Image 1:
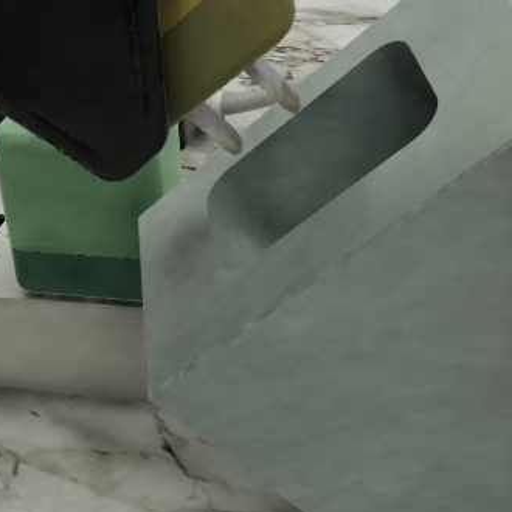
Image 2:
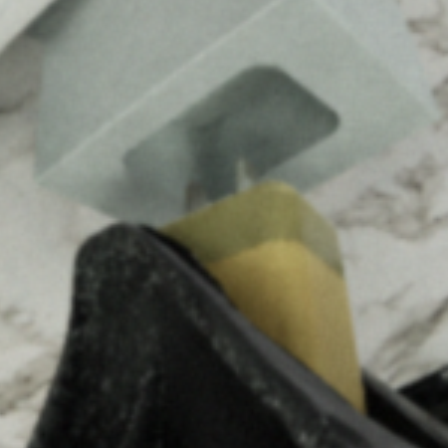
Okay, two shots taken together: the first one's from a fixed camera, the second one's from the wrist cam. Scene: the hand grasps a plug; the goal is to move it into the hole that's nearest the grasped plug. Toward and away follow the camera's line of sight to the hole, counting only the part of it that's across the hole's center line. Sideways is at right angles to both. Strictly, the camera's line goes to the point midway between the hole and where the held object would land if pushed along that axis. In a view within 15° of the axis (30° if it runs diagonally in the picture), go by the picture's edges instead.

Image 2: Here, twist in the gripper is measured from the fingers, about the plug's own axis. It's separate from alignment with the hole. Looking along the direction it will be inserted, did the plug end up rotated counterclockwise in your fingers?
No

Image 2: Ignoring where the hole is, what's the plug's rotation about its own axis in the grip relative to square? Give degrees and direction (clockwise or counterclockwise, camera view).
8° clockwise

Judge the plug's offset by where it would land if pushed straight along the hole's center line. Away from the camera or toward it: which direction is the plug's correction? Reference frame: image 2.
Away from the camera.

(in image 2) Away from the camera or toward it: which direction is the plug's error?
Toward the camera.

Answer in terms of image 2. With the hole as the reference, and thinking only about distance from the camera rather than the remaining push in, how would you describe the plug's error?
Closer to the camera than the target

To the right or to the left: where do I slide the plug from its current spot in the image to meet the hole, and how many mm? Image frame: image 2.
To the right, 3 mm

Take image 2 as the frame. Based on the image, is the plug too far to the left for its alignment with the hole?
Yes

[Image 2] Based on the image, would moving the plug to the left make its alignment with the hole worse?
Yes

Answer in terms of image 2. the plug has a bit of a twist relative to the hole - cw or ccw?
cw
